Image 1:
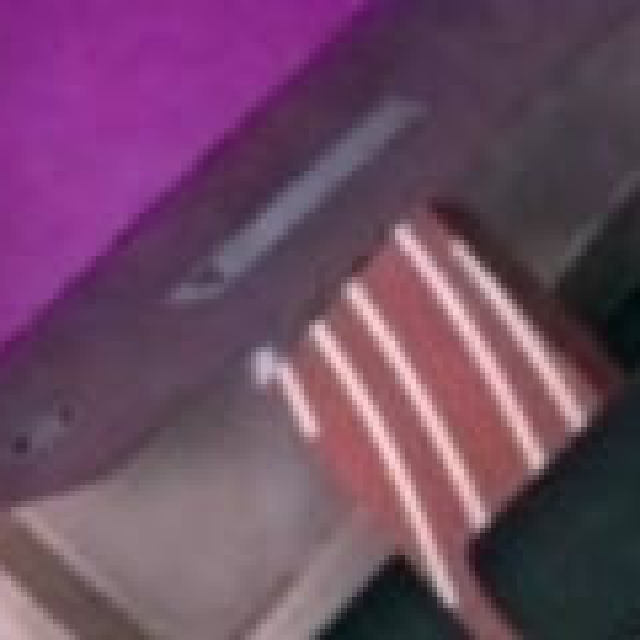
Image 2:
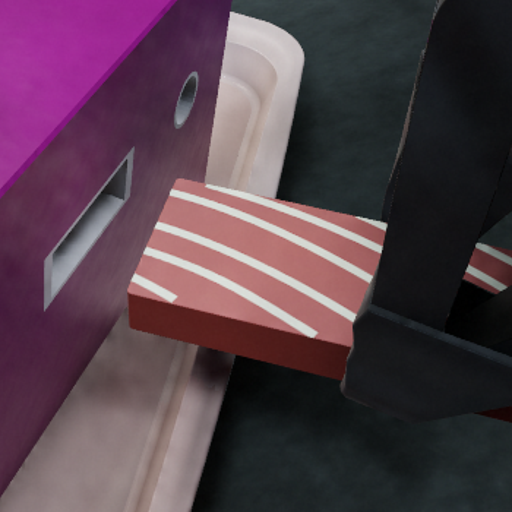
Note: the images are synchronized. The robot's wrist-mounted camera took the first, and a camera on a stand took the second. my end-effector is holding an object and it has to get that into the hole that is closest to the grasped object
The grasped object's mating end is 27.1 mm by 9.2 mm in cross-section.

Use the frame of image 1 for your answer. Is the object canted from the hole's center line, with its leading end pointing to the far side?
yes
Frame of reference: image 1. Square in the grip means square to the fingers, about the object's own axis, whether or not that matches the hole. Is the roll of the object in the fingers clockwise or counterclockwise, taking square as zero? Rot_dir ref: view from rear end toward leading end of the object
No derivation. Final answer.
counterclockwise
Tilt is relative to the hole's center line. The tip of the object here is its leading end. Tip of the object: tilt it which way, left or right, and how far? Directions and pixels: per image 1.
3° to the right
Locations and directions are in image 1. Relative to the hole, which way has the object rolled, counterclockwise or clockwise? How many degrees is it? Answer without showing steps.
6° counterclockwise
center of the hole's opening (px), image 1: (295, 203)
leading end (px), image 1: (360, 290)
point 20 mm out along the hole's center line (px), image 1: (410, 355)
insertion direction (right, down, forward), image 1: [-0.61, -0.74, 0.29]
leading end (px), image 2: (152, 250)
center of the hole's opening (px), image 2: (91, 225)
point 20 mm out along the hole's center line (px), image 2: (199, 265)
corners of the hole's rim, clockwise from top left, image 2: (127, 157), (124, 200), (51, 298), (52, 254)
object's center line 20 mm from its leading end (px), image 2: (267, 277)
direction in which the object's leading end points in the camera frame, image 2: [-0.96, -0.23, 0.16]
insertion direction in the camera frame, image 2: [-0.92, -0.34, 0.17]
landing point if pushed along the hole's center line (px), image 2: (90, 227)
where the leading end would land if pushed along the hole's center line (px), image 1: (296, 204)
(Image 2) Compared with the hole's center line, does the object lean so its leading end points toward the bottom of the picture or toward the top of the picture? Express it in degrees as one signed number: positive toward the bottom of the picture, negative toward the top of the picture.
7
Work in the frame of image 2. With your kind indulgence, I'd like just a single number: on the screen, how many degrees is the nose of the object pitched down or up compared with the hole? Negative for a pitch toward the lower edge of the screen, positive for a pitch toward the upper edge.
-7°
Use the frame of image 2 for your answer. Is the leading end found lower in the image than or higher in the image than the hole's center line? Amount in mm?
0.4 mm lower
